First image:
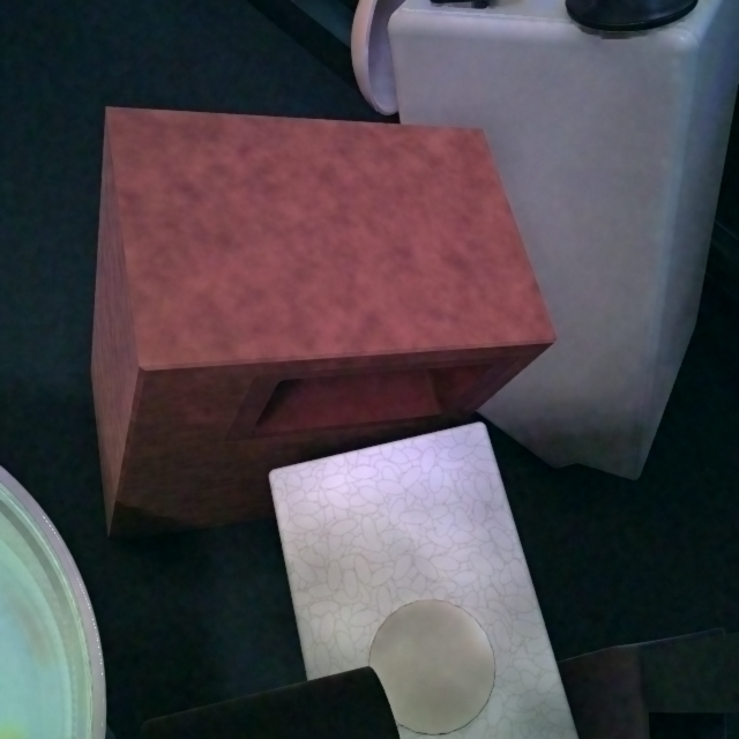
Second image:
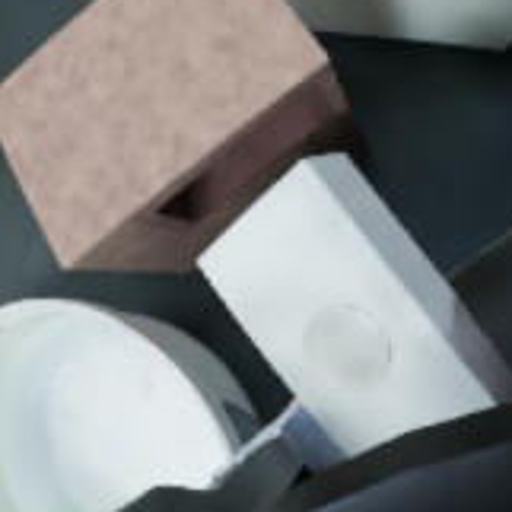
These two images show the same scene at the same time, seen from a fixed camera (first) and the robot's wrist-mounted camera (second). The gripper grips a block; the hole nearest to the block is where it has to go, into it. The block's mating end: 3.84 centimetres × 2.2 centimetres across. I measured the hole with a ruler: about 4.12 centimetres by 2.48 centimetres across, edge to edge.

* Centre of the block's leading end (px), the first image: [377, 459]
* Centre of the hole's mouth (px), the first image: [370, 399]
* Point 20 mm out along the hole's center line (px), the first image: [395, 502]
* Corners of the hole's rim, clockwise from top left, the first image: [279, 380], [494, 363], [440, 414], [249, 434]
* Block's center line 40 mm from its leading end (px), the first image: [432, 687]
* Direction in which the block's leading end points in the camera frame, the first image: [-0.23, -0.91, 0.34]
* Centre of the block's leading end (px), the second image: [268, 205]
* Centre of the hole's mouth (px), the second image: [241, 165]
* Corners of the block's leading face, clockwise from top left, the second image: [193, 261], [302, 156], [344, 150], [243, 243]
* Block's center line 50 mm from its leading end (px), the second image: [401, 377]
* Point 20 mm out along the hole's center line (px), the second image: [290, 234]
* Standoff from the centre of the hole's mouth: 11.0 mm
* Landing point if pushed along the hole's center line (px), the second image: [243, 168]
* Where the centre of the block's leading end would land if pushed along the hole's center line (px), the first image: [364, 404]

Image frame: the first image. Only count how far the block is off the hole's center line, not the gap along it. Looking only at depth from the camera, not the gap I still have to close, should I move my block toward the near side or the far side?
Toward the near side.

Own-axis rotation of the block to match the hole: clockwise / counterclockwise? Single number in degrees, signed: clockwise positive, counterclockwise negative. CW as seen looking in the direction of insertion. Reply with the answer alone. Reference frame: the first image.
21

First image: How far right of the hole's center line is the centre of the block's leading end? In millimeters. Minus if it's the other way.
-1.4

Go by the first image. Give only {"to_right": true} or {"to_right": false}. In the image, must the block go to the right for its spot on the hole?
{"to_right": true}

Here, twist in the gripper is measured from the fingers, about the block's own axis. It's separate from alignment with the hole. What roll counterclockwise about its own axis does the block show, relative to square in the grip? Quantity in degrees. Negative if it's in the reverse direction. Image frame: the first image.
15

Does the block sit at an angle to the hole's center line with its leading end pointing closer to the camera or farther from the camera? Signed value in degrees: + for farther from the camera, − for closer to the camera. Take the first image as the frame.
-2

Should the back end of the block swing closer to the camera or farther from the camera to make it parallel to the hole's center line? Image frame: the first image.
Closer
